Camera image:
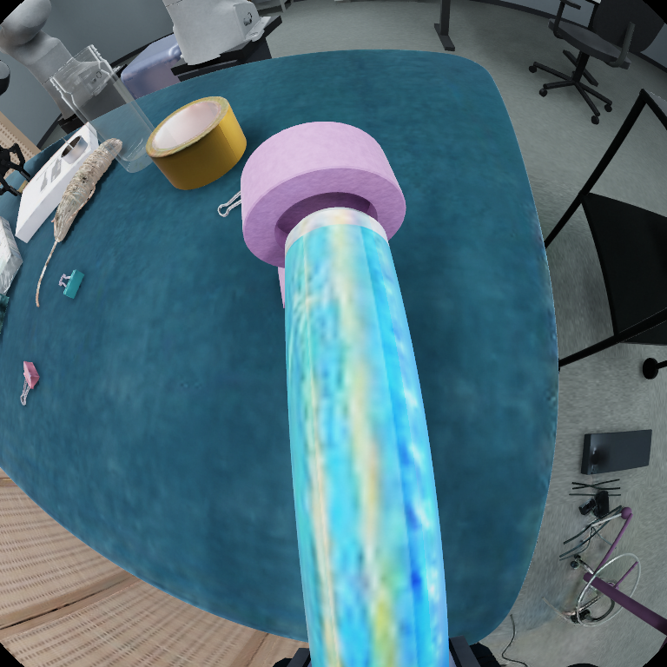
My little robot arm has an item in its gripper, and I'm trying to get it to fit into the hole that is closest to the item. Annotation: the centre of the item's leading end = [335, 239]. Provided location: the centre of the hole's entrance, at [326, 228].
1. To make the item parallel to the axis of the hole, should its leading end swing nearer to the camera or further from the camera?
Nearer
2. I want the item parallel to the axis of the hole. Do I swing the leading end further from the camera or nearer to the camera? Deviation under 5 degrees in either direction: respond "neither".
Nearer
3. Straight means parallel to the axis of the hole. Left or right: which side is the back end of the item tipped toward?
Left
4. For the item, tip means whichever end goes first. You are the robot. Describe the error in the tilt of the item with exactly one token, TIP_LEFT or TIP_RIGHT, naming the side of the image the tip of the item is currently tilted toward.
TIP_RIGHT
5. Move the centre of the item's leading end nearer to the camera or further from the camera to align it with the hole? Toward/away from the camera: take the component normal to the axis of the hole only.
Further
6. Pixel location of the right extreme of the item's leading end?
[379, 232]
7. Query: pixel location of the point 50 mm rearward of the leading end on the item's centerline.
[347, 337]
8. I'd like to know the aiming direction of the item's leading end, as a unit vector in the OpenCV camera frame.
[-0.09, -0.89, 0.45]
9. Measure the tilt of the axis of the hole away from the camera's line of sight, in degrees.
53.5 degrees
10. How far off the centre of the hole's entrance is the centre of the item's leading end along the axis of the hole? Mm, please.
9 mm
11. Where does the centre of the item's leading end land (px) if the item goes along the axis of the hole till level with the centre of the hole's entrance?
[331, 224]
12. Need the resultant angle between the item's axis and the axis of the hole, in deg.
10.7 degrees
